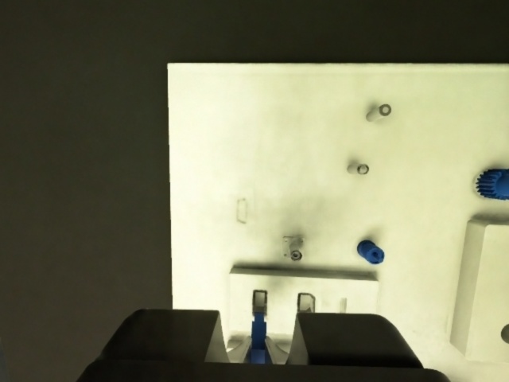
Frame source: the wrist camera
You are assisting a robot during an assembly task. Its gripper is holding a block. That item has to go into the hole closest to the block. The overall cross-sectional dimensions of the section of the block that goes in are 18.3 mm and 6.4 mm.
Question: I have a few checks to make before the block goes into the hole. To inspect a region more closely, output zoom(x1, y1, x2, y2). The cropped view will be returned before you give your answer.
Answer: zoom(200, 260, 310, 370)
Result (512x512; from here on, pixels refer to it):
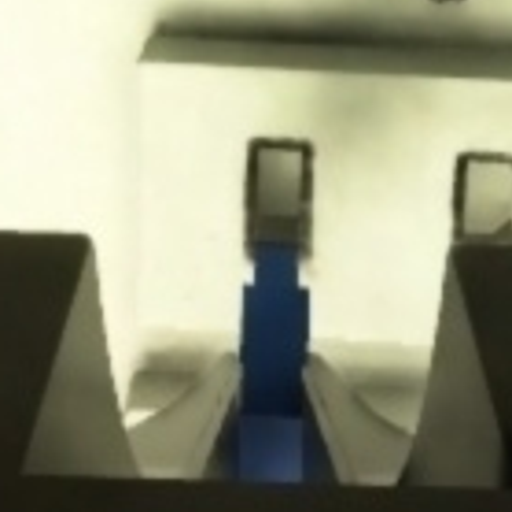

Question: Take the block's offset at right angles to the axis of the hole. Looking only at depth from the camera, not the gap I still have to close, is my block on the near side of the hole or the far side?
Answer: It's on the far side.

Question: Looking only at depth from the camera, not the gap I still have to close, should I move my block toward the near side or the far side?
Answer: Toward the near side.

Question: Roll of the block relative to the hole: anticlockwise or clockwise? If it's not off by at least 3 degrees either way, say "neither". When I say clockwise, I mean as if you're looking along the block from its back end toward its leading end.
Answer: neither

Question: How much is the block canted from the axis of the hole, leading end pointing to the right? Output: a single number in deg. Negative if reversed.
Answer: -1
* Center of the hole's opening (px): (278, 202)
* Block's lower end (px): (274, 298)
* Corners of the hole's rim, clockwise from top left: (257, 148), (302, 151), (298, 255), (254, 253)
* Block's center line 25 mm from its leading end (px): (270, 442)
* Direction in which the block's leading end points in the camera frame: [0.04, -0.09, 1.00]
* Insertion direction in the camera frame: [0.05, -0.11, 0.99]
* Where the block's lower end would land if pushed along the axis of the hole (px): (277, 215)
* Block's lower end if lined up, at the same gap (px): (274, 284)
